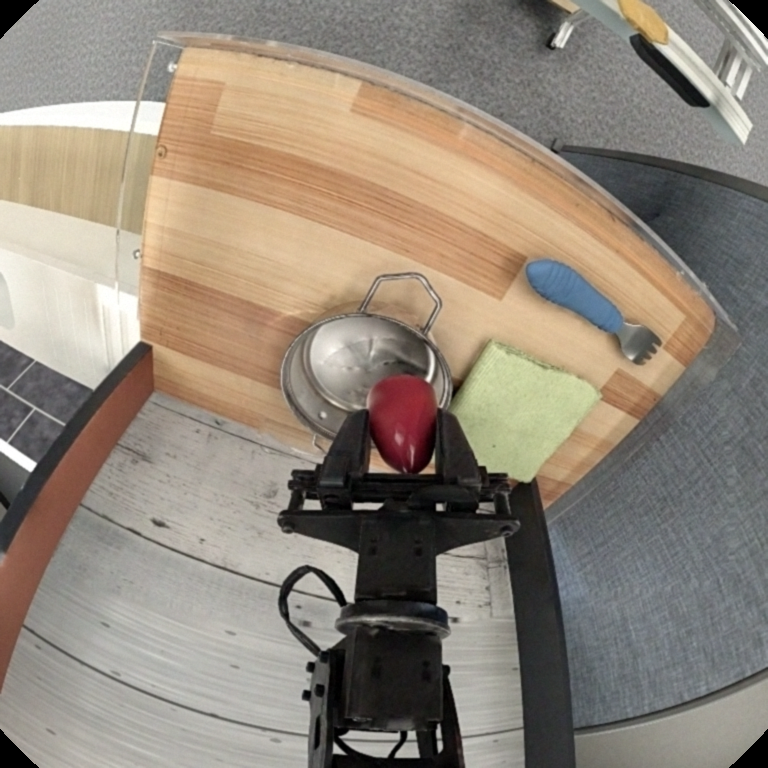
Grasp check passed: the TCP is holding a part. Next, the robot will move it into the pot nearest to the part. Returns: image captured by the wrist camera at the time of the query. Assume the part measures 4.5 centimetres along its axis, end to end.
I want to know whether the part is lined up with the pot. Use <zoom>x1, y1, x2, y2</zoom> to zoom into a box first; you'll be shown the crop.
<zoom>150, 150, 550, 550</zoom>
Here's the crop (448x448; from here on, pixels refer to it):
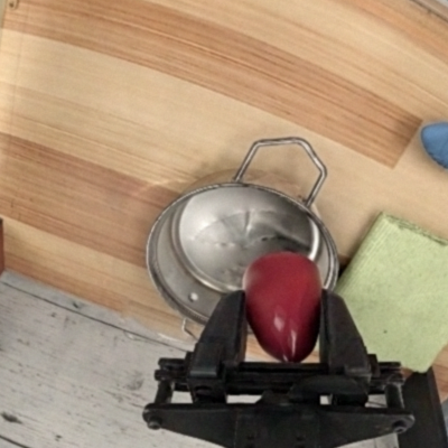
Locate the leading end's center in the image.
[282, 282]
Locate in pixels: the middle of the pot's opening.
[241, 270]
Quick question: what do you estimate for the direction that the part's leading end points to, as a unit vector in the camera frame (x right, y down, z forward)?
[0.05, -0.67, 0.74]
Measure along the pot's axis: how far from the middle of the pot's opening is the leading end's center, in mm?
2 mm
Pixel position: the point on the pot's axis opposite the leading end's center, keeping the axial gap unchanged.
[240, 273]
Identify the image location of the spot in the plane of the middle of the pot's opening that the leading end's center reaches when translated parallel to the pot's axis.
[282, 279]
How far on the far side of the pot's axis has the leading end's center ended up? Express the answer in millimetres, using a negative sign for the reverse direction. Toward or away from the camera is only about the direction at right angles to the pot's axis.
4
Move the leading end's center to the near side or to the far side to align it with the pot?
near side
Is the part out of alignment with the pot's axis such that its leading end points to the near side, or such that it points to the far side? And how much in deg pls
near side, 4°
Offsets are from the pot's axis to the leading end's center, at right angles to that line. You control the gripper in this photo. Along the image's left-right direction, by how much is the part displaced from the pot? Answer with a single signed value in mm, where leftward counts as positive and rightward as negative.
-21 mm
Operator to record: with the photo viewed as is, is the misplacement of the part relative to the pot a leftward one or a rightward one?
Rightward
